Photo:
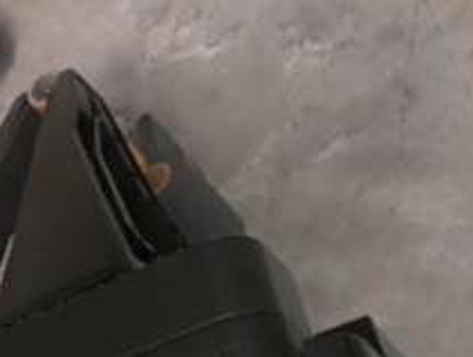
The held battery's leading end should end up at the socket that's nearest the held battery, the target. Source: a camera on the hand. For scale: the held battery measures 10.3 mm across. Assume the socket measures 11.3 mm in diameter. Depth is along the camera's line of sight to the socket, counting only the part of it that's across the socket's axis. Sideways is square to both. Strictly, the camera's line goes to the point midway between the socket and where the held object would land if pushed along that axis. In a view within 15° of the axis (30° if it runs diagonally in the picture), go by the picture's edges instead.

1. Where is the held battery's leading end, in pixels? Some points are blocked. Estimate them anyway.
(131, 171)
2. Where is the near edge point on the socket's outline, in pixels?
(159, 188)
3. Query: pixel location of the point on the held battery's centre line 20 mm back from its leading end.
(95, 136)
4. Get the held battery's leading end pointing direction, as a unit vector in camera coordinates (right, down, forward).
[0.43, 0.46, 0.78]
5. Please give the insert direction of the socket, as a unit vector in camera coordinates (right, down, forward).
[0.59, 0.61, 0.54]
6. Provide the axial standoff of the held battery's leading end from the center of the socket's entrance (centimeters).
0.7 cm
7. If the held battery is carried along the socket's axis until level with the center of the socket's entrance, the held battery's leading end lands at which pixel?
(146, 186)
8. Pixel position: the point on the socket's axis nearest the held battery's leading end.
(136, 166)
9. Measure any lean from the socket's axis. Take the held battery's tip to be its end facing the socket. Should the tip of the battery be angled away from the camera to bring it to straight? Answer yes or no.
no
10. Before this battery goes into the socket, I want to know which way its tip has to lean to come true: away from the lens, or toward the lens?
Toward the lens
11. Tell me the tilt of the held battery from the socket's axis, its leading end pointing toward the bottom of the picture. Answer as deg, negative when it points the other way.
0
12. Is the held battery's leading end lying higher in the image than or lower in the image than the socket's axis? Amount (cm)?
Lower, 0.2 cm
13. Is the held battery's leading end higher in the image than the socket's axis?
No
